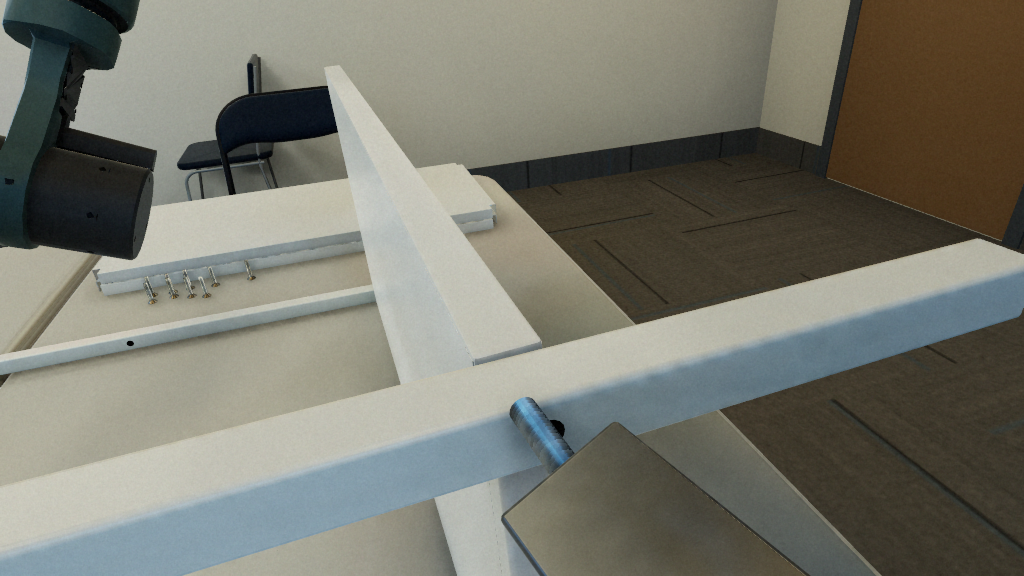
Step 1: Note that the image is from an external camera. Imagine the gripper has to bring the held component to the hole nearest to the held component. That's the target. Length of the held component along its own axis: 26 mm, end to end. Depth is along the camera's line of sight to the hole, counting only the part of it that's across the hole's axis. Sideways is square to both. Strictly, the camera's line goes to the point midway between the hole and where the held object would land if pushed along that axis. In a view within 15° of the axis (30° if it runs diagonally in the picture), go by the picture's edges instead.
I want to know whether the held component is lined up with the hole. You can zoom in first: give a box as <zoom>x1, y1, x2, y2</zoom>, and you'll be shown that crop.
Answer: <zoom>400, 300, 600, 500</zoom>
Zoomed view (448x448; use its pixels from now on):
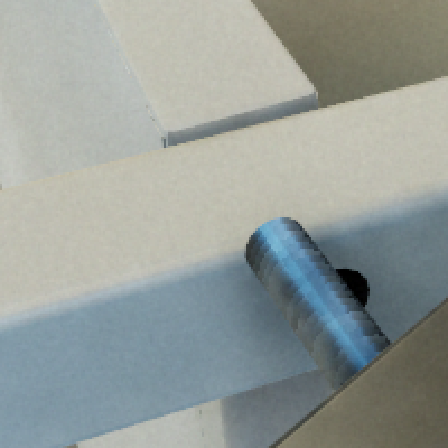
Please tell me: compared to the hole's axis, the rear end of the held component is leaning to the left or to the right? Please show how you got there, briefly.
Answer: Leading end at (271, 240)
10 mm back along its center line: (333, 326)
If it were straight, that would be at (323, 331)
The difference has a component of 11.3 px to the right
At about 15.02 px/mm, that's 11.3 / 15.02 = 0.8 mm
Its rear end leans asin(0.8 / 10) = 5° that way, so its leading end points to the left
Answer: Right
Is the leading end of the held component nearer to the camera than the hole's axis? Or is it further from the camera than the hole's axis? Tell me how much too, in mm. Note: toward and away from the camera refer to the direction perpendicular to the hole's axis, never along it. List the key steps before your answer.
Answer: Leading end at (271, 240), hole at (331, 301)
Gap along the axis ≈ 1.1 mm
Pushed straight in, it lands at (266, 230)
Its miss has a component of 93.9 px nearer to the camera
Scale that way ≈ 9.45 px/mm
Offset = 93.9 / 9.45 = 9.9 mm
Answer: 9.9 mm nearer
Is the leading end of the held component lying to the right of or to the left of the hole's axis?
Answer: Left
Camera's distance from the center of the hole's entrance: 10.4 cm
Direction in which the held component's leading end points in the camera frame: [-0.40, -0.40, 0.82]
